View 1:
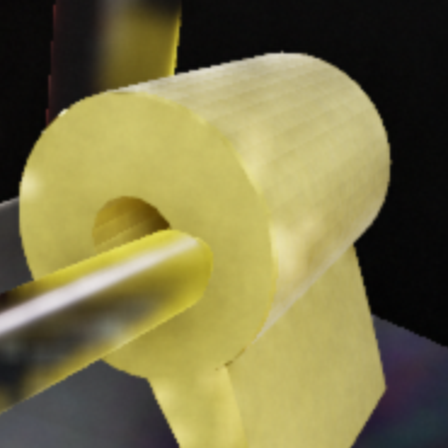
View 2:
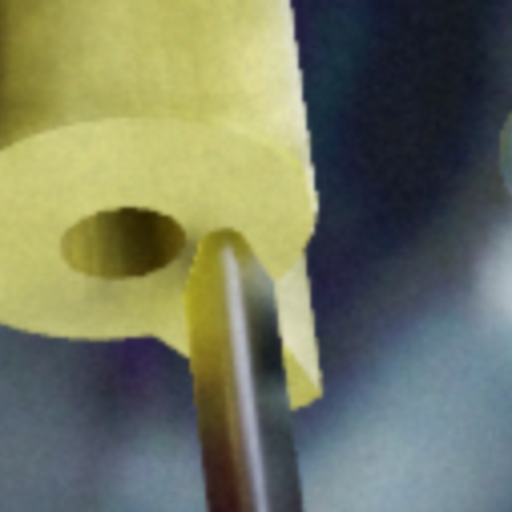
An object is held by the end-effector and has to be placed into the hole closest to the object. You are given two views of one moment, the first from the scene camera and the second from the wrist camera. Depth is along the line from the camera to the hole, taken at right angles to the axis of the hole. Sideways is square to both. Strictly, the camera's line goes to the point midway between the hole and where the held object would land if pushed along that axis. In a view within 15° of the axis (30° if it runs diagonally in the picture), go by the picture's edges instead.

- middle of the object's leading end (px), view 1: (197, 257)
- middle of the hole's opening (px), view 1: (133, 244)
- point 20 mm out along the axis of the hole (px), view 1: (15, 309)
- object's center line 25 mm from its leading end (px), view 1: (44, 330)
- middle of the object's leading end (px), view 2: (222, 243)
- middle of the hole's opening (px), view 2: (122, 245)
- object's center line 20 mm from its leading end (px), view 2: (248, 456)
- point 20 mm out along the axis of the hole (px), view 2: (146, 465)
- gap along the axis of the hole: 1 mm
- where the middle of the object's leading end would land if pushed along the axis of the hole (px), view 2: (221, 230)
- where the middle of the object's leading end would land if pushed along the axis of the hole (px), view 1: (202, 254)
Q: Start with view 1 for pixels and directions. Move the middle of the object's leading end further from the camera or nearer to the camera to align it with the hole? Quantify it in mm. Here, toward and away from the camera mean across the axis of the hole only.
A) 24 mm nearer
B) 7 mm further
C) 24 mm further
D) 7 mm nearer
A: B
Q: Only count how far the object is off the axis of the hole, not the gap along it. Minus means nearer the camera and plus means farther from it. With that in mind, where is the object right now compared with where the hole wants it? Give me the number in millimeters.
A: -7 mm
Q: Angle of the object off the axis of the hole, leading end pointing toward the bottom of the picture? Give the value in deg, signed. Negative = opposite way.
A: 4
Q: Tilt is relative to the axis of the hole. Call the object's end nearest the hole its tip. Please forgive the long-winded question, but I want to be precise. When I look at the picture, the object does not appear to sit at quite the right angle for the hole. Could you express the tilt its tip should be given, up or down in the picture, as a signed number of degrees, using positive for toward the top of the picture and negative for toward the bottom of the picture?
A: +4°
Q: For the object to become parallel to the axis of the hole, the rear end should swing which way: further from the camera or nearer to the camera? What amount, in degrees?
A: further, 3 degrees
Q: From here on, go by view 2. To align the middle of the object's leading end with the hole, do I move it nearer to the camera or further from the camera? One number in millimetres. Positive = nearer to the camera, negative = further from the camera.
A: 0
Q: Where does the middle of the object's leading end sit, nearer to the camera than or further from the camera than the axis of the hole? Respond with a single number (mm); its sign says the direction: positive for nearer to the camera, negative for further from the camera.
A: 0
